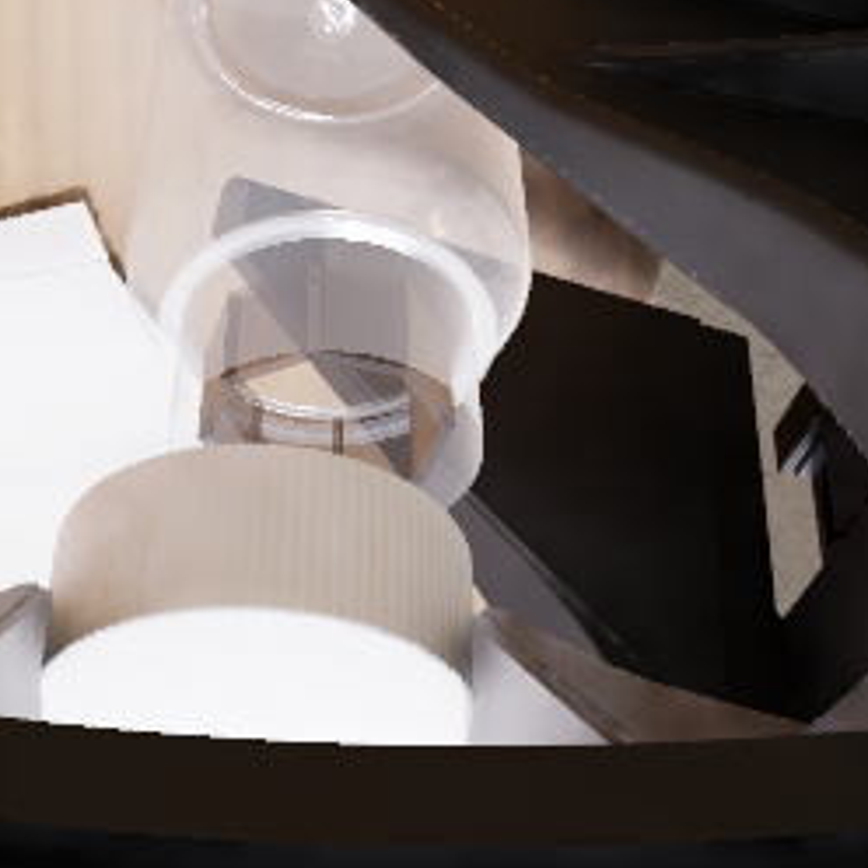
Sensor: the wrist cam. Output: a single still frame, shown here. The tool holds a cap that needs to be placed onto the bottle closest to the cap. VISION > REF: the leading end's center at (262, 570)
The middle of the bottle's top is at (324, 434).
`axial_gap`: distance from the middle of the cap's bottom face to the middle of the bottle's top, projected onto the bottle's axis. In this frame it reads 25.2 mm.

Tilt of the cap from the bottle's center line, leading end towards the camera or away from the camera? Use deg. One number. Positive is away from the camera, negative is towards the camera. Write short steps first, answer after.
If it were straight, the cap would be seen about 53° from end-on
It's seen about 53° from end-on
Its tail end leans 53 - 53 = 0°
So: 0
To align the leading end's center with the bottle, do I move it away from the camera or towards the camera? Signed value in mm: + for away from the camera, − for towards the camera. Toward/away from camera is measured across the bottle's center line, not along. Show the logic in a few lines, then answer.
Leading end at (262, 570), bottle at (324, 434)
Gap along the axis ≈ 25.2 mm
Pushed straight on, it lands at (273, 374)
Its miss has a component of 57.4 px towards the camera
Scale that way ≈ 6.33 px/mm
Offset = 57.4 / 6.33 = 9.1 mm
So: +9.1
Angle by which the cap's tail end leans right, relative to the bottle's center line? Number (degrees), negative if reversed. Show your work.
Leading end at (262, 570)
10 mm back along its center line: (258, 657)
If it were straight, that would be at (258, 657)
The difference has a component of 0.3 px right
At about 11.81 px/mm, that's 0.3 / 11.81 = 0.0 mm
Its tail end leans asin(0.0 / 10) = 0° that way
So: 0
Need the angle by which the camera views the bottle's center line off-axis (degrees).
49 degrees
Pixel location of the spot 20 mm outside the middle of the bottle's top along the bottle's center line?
(321, 585)
